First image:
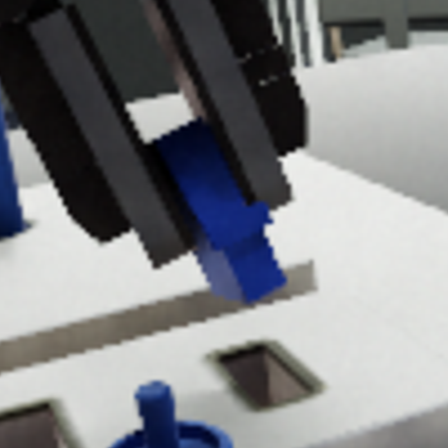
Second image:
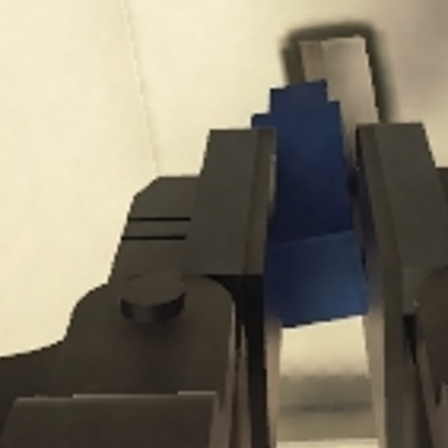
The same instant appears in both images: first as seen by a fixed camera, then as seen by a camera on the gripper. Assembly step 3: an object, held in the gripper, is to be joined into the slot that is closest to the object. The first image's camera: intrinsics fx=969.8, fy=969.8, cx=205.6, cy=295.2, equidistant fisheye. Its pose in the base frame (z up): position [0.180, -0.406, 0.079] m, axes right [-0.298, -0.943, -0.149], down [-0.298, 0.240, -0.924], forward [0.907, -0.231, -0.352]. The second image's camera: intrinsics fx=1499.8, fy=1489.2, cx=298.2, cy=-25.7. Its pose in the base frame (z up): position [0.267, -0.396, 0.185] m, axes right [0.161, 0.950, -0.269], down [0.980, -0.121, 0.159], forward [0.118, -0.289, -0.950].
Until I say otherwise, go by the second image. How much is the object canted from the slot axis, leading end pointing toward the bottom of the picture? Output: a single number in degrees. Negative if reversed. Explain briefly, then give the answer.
Leading end at [315, 153]
20 mm back along its center line: [317, 246]
If it were straight, that would be at [262, 208]
The difference has a component of 37.2 px toward the bottom of the picture
At about 9.63 px/mm, that's 37.2 / 9.63 = 3.9 mm
Its rear end leans asin(3.9 / 20) = 11° that way, so its leading end points toward the top of the picture
=> -11
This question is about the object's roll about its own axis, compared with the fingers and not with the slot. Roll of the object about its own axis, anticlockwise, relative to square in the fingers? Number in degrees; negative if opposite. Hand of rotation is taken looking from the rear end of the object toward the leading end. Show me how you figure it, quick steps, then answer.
Across its leading end, its midline runs from [287, 159] to [343, 147]
Square in the fingers, that would run from [286, 154] to [343, 152]
So it's rolled about 11° anticlockwise
=> 11
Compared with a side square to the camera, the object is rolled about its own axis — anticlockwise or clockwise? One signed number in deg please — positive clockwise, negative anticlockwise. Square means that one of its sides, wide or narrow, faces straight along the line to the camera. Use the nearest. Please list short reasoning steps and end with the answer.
Across its leading end, its midline runs from [287, 159] to [343, 147]
Square to the camera, that would run from [286, 154] to [343, 152]
So it's rolled about 11° anticlockwise
=> -11
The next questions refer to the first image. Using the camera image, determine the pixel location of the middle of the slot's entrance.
[261, 372]
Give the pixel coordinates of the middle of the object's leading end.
[249, 290]
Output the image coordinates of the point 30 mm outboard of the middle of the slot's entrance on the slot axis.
[233, 180]
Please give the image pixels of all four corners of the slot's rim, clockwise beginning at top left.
[214, 357], [265, 343], [313, 390], [257, 406]
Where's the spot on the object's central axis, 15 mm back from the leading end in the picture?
[205, 197]
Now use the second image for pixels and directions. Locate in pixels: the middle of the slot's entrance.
[343, 120]
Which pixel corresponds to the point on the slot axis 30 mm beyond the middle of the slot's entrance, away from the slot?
[272, 195]
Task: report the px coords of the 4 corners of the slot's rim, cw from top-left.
[296, 45], [365, 37], [391, 196], [322, 201]
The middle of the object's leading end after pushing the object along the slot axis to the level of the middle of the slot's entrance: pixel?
[343, 123]
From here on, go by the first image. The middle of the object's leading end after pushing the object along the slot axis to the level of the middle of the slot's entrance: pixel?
[261, 371]
